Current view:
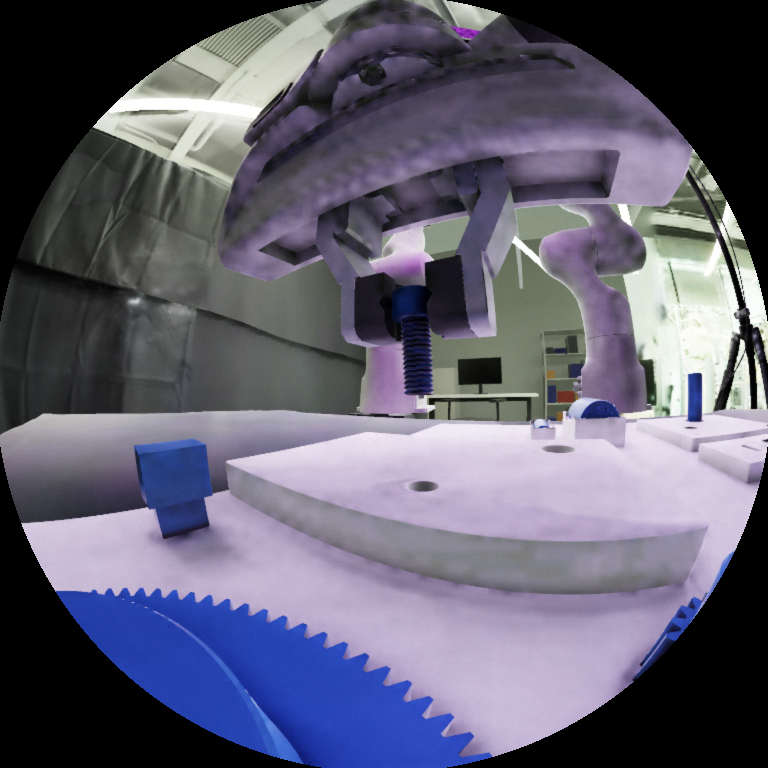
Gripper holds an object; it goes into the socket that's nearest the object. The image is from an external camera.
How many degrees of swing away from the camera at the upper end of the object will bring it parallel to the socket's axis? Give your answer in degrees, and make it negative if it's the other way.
+1
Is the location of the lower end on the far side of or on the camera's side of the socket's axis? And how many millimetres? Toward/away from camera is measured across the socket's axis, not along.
Camera's side, 4 mm
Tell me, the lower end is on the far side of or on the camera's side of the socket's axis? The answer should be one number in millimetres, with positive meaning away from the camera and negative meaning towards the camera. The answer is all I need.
-4
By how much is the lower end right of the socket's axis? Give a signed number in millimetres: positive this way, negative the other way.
-1
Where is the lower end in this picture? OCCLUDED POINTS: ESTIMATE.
(418, 394)
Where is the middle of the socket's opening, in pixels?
(423, 485)
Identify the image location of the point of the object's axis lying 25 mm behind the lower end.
(416, 303)
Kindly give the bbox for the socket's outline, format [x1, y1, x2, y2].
[407, 480, 438, 491]
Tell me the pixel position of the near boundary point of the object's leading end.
(418, 395)
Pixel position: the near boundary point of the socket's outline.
(423, 491)
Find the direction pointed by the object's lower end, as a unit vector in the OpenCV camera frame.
[0.01, 1.00, -0.01]
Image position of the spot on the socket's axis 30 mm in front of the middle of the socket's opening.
(423, 383)
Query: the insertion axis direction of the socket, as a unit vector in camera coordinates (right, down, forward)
[0.01, 1.00, -0.03]
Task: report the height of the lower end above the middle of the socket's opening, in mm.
27 mm
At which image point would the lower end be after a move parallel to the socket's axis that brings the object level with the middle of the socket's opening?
(418, 491)
